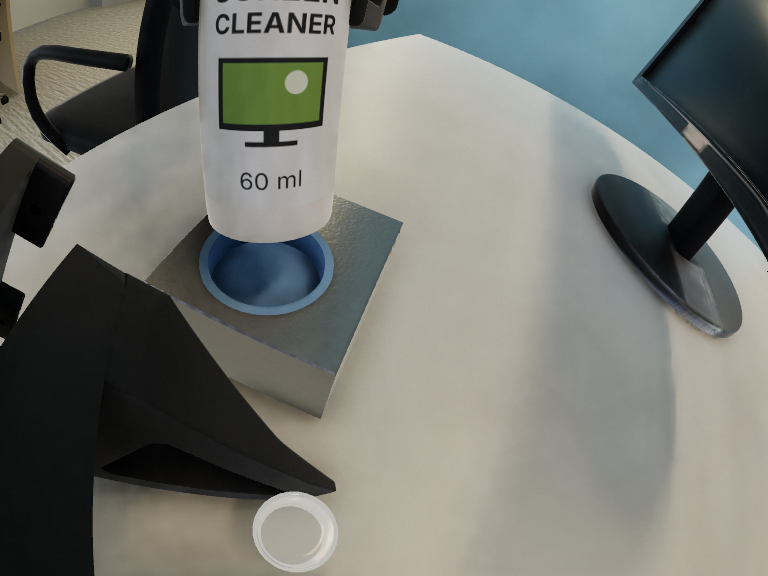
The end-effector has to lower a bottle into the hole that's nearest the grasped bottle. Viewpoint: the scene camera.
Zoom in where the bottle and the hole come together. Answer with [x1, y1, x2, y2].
[100, 0, 560, 460]
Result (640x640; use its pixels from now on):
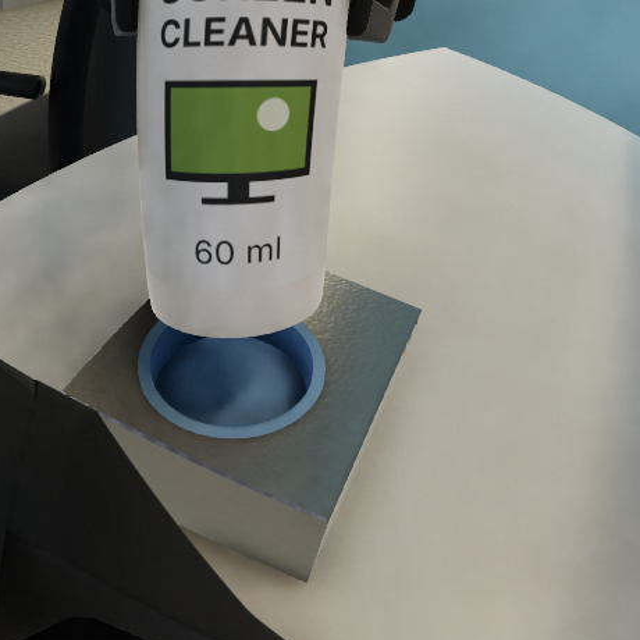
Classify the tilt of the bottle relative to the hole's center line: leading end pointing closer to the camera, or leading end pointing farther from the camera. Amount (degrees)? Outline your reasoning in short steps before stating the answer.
If it were straight, the bottle would be seen about 50° from end-on
It's seen about 63° from end-on
Its upper end leans 63 - 50 = 13° farther from the camera, so its leading end points closer to the camera
Answer: Closer, 13 degrees
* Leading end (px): [236, 294]
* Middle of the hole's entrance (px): [232, 359]
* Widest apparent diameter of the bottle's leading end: 170 px
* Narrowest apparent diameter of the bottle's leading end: 80 px
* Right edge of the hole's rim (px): [313, 363]
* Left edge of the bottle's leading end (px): [152, 297]
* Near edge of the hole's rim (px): [229, 427]
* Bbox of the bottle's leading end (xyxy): [151, 260, 321, 340]
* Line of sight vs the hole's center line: 43 degrees
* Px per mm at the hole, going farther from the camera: 3.2
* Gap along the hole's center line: 19.6 mm
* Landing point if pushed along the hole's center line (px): [232, 359]
